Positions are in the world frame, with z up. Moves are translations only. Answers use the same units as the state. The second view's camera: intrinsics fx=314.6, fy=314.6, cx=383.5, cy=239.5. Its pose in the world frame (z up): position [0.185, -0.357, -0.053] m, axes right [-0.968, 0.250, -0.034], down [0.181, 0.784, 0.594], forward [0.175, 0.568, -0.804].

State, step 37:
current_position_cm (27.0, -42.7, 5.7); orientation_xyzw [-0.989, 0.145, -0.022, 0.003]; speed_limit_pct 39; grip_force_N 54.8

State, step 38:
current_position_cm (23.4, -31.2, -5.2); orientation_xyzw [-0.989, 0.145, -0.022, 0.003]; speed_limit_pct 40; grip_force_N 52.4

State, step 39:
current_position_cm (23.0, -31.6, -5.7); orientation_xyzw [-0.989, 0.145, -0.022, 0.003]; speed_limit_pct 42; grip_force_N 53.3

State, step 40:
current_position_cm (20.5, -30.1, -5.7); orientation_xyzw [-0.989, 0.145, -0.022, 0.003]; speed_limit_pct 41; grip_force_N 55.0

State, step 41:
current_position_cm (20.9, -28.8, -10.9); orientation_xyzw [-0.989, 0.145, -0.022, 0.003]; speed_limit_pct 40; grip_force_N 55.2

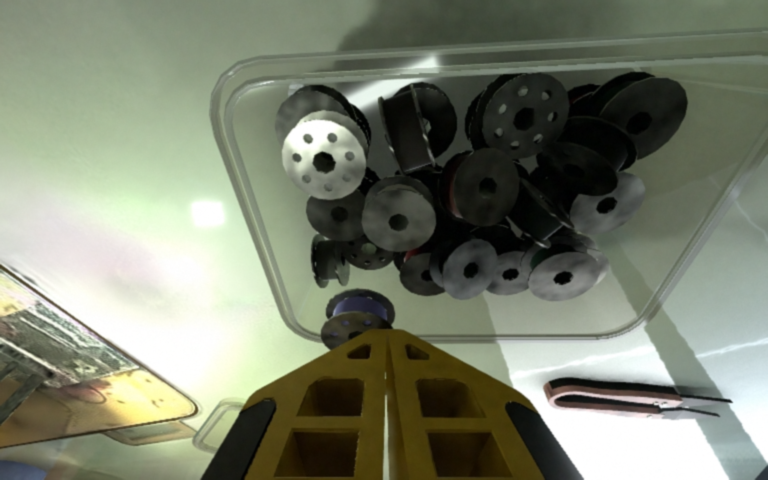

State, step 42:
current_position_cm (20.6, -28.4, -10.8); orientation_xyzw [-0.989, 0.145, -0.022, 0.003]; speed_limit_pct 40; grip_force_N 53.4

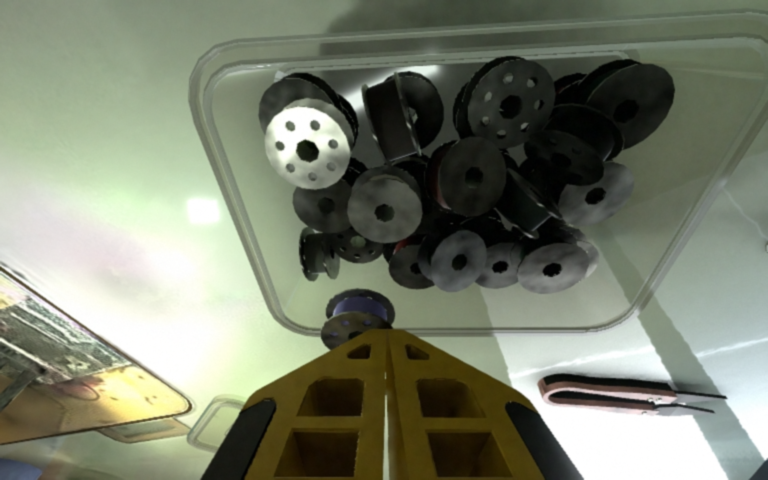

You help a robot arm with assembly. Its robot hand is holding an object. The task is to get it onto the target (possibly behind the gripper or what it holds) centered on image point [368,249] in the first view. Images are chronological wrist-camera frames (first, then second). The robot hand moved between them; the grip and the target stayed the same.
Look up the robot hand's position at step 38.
(23.4, -31.2, -5.2)
